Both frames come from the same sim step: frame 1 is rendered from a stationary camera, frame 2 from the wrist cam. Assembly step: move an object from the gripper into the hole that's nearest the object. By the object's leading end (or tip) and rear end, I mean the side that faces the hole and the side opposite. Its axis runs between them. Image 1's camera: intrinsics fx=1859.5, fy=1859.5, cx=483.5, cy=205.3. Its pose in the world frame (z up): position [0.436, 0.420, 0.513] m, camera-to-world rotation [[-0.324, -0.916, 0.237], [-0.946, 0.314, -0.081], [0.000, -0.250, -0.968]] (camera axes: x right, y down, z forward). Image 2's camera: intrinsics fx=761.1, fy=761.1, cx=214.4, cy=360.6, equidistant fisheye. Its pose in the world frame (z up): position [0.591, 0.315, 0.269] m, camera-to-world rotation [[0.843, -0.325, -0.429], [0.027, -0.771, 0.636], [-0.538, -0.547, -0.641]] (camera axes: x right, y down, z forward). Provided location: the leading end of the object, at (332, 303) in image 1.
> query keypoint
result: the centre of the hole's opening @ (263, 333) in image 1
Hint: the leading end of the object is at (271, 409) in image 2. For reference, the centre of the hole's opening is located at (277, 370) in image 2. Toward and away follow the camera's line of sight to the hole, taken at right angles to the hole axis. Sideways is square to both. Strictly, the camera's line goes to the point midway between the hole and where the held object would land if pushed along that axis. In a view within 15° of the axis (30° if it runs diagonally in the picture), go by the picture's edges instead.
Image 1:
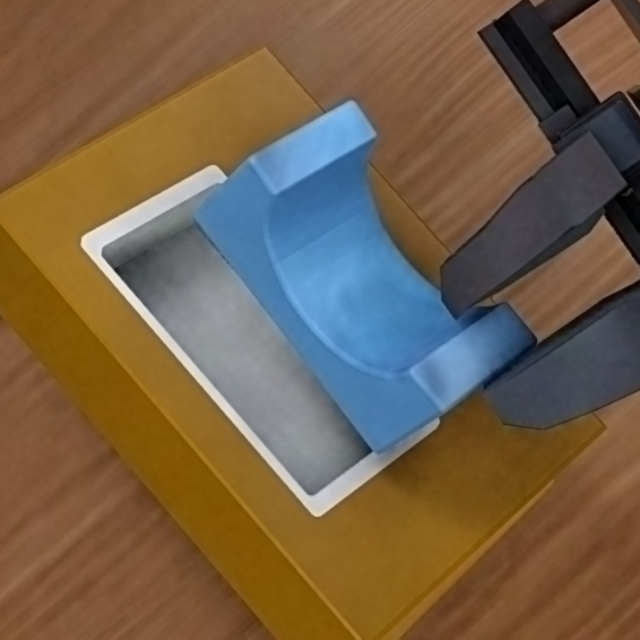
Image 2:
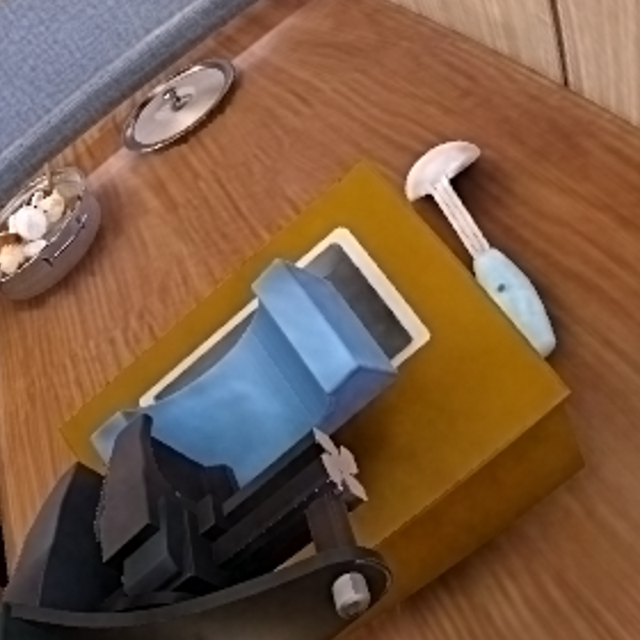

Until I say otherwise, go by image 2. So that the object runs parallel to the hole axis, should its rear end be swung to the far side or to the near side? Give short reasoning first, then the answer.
Leading end at (271, 409)
30 mm back along its center line: (218, 408)
If it were straight, that would be at (231, 400)
The difference has a component of 10.6 px to the far side
At about 4.45 px/mm, that's 10.6 / 4.45 = 2.4 mm
Its rear end leans asin(2.4 / 30) = 5° that way, so its leading end points to the near side
Answer: Near side

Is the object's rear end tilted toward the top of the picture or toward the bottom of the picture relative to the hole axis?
Down

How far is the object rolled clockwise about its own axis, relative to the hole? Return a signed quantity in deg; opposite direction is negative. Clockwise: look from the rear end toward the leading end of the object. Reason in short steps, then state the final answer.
Across its leading end, its midline runs from (238, 364) to (306, 455)
Matched to the hole, that would run from (238, 364) to (306, 455)
So it's rolled about 0°
Answer: 0

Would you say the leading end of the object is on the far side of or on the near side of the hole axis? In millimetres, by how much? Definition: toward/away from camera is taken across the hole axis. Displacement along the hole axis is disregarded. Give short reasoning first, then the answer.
Image 2: leading end at (271, 409), hole at (277, 370)
Image 1: leading end at (332, 303), hole at (263, 333)
Let g be the gap along the axis, d the offset away from image 2's camera, and s the offset downward in image 2
s ≈ 9.9 mm
In image 2 it looks -2.2 mm out along the axis: 0.3 g + 0.95 d - 0.08 s = -2.2
In image 1 it looks 13.5 mm out along the axis: 0.56 g - 0.78 d + 0.28 s = 13.5
Solving: g = 11.9 mm, d = -5.2 mm
Answer: Near side, 5.2 mm
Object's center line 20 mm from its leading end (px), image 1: (375, 266)
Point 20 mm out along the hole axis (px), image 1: (297, 288)
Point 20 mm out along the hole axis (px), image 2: (254, 361)
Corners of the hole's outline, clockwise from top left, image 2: (148, 400), (335, 239), (418, 337), (219, 500)
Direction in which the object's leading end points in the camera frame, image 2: [0.44, 0.07, 0.89]
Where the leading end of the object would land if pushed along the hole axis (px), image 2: (284, 412)
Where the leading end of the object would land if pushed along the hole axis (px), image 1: (311, 329)

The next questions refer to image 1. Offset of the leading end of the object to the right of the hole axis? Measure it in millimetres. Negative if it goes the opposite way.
7.4
